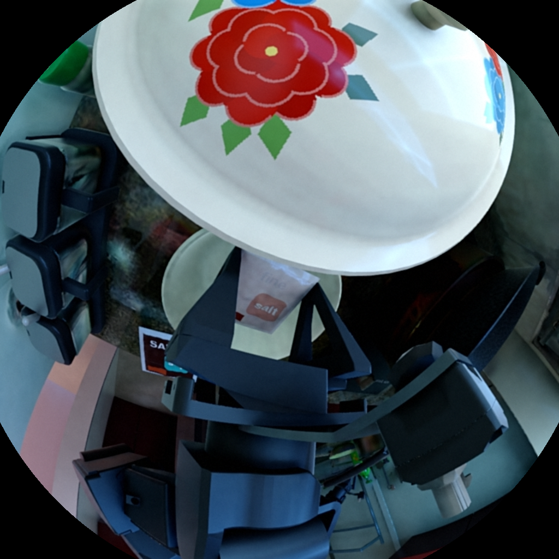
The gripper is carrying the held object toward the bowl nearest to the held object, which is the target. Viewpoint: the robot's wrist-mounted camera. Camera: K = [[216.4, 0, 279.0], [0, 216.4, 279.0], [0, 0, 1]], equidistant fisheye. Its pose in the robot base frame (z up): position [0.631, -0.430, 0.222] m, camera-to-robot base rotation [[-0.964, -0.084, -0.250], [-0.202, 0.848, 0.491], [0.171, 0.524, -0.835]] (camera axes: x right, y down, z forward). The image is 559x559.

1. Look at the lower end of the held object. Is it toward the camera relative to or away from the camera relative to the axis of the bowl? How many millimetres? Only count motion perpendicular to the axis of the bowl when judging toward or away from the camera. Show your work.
Leading end at (259, 296), bowl at (253, 308)
Gap along the axis ≈ 11.7 mm
Pushed straight in, it lands at (258, 288)
Its miss has a component of 20.1 px toward the camera
Scale that way ≈ 0.96 px/mm
Offset = 20.1 / 0.96 = 20.9 mm
So: toward, 20.9 mm
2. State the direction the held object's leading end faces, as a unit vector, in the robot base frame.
[-0.02, -0.09, -1.00]
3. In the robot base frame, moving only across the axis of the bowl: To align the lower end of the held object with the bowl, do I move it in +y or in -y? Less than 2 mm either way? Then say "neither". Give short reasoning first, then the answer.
Move right ≈ -5.7 mm, along [-0.97, -0.25, 0.00]
Move away from the camera ≈ 20.9 mm, along [-0.25, 0.97, 0.00]
y: -5.7 × -0.25 + 20.9 × 0.97 = 21.7 mm
So: +y
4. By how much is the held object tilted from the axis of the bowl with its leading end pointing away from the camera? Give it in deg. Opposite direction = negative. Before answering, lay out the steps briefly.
Leading end at (259, 296)
10 mm back along its center line: (260, 305)
If it were straight, that would be at (260, 304)
The difference has a component of 0.9 px away from the camera
At about 1.07 px/mm, that's 0.9 / 1.07 = 0.8 mm
Its tail end leans asin(0.8 / 10) = 5° that way, so its leading end points toward the camera
So: -5
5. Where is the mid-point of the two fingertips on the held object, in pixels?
(276, 268)
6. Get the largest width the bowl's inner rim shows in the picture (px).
174 px
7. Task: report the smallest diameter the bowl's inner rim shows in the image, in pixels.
141 px
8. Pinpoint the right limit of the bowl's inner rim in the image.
(338, 296)
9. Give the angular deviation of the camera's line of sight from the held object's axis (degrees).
41 deg
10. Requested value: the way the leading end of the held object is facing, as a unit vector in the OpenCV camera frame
[-0.14, -0.60, 0.79]
